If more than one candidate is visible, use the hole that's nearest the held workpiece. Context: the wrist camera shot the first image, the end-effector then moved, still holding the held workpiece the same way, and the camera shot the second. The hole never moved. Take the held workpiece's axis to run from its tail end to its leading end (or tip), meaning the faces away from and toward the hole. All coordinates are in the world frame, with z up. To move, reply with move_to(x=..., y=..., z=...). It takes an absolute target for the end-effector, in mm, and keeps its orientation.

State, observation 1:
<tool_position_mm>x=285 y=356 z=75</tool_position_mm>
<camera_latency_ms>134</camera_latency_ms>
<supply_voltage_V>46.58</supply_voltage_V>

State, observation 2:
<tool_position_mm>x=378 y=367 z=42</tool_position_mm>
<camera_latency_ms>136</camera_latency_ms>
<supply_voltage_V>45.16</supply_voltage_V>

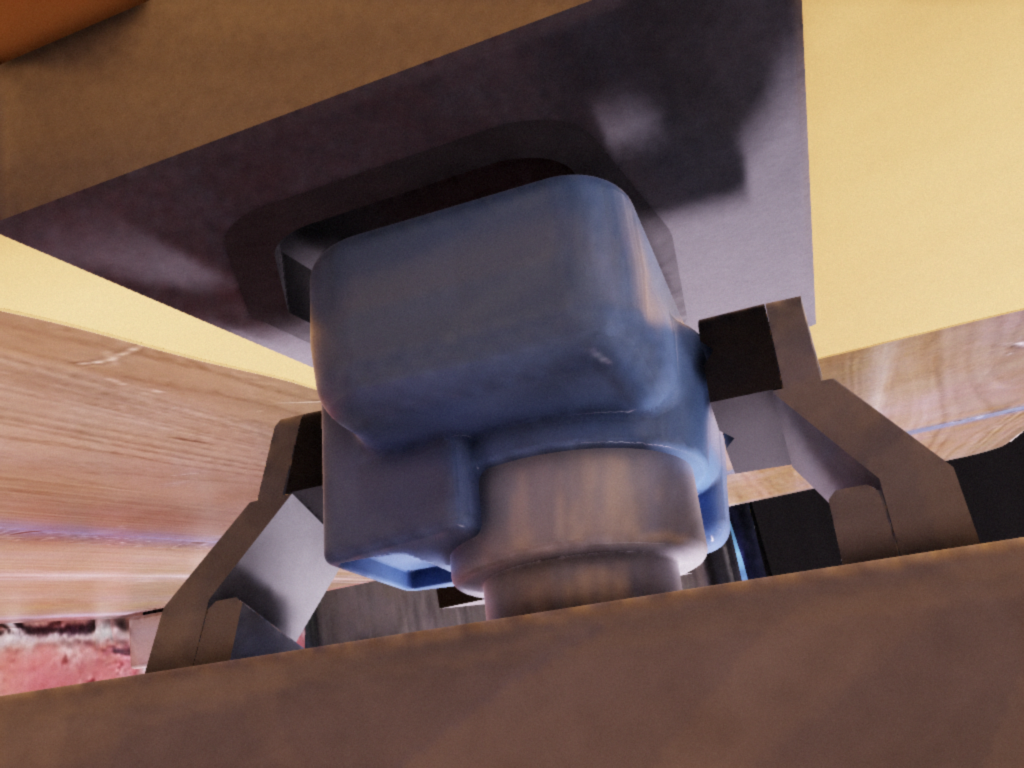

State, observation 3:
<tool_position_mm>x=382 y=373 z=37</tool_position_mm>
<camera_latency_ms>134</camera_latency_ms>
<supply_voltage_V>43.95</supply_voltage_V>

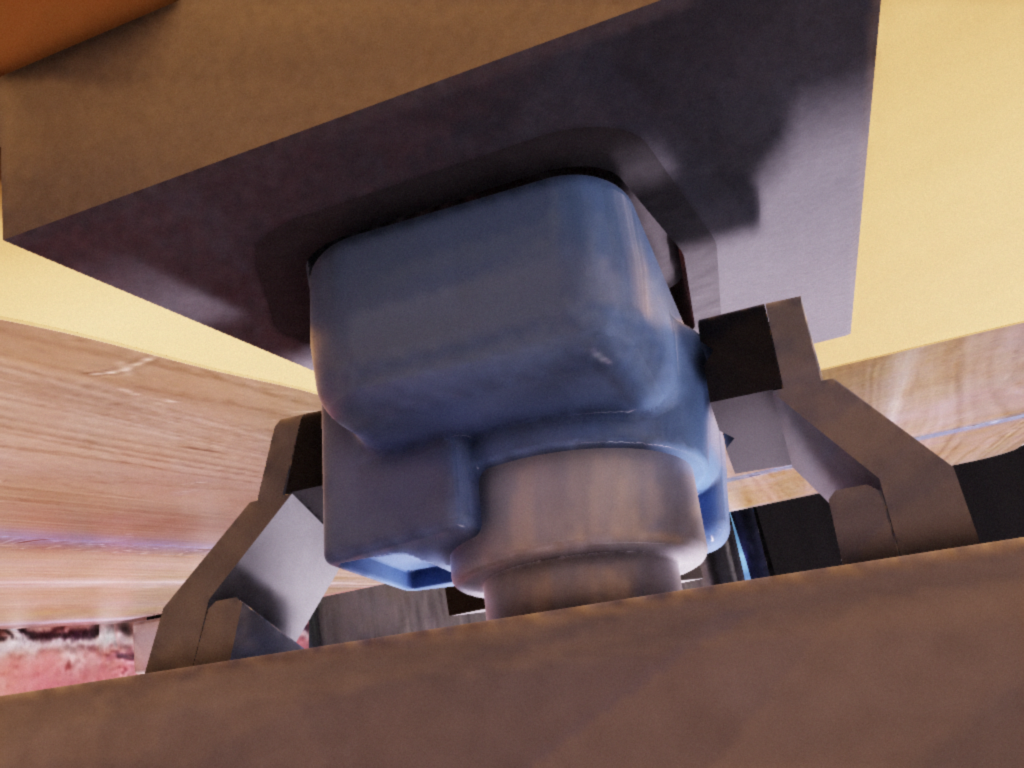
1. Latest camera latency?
134 ms
